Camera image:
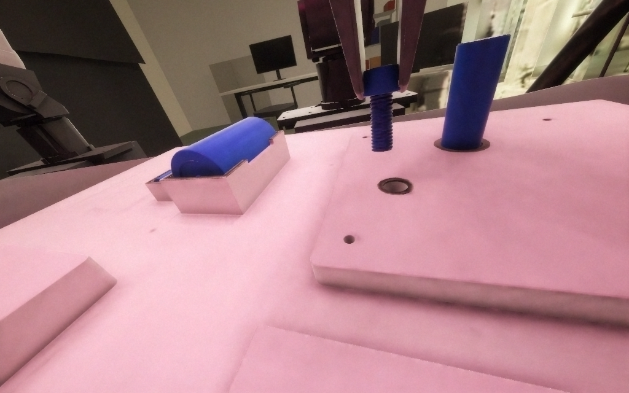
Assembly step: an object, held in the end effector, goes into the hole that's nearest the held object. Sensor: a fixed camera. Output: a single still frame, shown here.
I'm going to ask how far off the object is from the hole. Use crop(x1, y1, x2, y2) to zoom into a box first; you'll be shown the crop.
crop(290, 50, 450, 210)
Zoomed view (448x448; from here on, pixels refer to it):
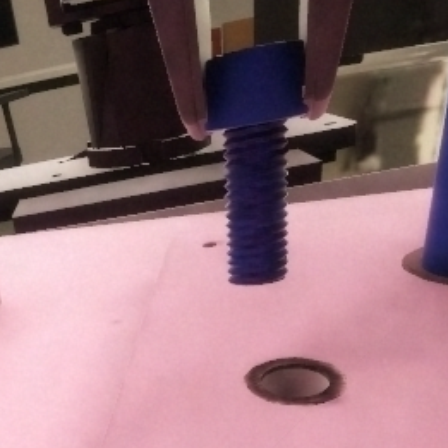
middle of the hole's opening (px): (294, 379)
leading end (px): (257, 279)
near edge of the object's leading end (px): (256, 286)
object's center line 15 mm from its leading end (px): (255, 166)
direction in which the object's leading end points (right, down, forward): [0.16, 0.90, 0.41]
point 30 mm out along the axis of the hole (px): (305, 143)
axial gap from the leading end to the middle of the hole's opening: 11.0 mm
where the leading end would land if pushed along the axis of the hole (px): (257, 346)
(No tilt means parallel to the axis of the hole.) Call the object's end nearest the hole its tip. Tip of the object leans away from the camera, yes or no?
No
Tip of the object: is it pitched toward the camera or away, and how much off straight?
Toward, 8°
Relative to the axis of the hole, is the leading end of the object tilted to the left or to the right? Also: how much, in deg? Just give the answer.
1° right
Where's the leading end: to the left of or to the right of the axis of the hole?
left
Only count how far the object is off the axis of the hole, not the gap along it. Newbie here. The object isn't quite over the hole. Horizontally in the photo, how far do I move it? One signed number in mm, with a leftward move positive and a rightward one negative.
-5.2 mm
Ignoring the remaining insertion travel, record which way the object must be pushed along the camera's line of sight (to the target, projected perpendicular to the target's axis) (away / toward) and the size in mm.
Toward, 9.8 mm
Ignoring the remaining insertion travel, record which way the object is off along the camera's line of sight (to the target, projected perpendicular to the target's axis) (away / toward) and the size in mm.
Away, 9.8 mm
